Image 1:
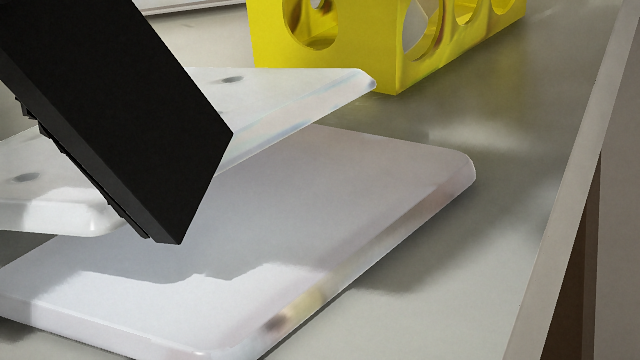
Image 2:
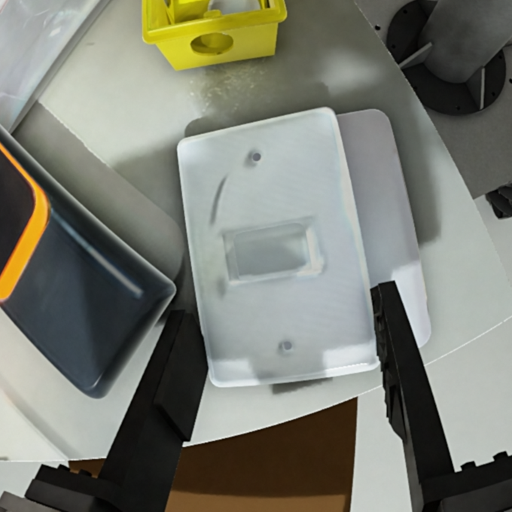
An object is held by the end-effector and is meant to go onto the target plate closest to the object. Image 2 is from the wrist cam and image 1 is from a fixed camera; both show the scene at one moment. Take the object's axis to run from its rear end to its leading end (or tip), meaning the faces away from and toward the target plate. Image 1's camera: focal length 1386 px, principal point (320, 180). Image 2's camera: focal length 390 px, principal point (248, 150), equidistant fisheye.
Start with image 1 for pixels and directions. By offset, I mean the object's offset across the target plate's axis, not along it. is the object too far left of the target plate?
yes
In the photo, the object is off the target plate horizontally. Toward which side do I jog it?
The right side
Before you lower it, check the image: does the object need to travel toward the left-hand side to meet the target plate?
No
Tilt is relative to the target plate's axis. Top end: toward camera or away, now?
away
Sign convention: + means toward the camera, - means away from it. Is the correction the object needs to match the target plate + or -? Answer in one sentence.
The correction is +.
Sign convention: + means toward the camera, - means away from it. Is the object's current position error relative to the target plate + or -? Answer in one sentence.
The error is -.
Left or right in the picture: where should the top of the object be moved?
Right
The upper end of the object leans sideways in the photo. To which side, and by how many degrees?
Left, 6°
